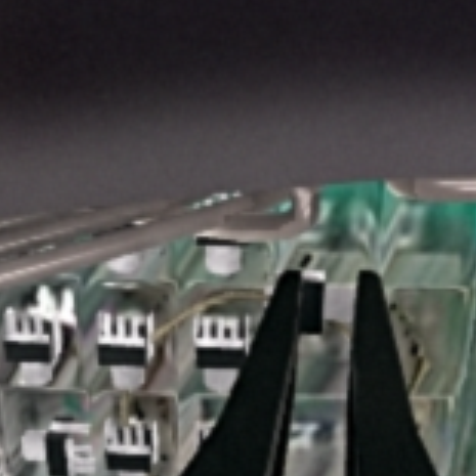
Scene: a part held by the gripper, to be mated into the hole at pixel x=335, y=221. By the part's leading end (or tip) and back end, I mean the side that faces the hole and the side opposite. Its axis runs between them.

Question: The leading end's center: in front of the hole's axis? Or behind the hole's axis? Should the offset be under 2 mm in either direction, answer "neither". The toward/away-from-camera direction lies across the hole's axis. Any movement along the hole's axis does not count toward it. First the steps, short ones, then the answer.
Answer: Leading end at [311, 296], hole at [335, 221]
Gap along the axis ≈ 3.9 mm
Pushed straight in, it lands at [310, 289]
Its miss has a component of 61.5 px away from the viewer
Scale that way ≈ 5.05 px/mm
Offset = 61.5 / 5.05 = 12.2 mm
So: Behind

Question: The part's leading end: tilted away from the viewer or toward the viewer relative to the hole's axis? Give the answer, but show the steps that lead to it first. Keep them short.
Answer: If it were straight, the part would be seen about 21° from end-on
It's seen about 12° from end-on
Its back end leans 21 - 12 = 9° toward the viewer, so its leading end points away from the viewer
So: Away

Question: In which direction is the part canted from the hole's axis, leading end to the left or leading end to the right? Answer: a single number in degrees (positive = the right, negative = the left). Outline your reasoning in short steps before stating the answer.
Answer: Leading end at [311, 296]
10 mm back along its center line: [310, 308]
If it were straight, that would be at [314, 316]
The difference has a component of 2.7 px to the left
At about 5.76 px/mm, that's 2.7 / 5.76 = 0.5 mm
Its back end leans asin(0.5 / 10) = 3° that way, so its leading end points to the right
So: 3

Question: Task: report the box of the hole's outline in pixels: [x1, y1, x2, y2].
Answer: [282, 156, 389, 282]

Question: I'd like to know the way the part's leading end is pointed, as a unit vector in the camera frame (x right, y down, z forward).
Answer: [0.02, -0.17, 0.98]

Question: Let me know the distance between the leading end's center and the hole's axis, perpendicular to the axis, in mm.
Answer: 14.1
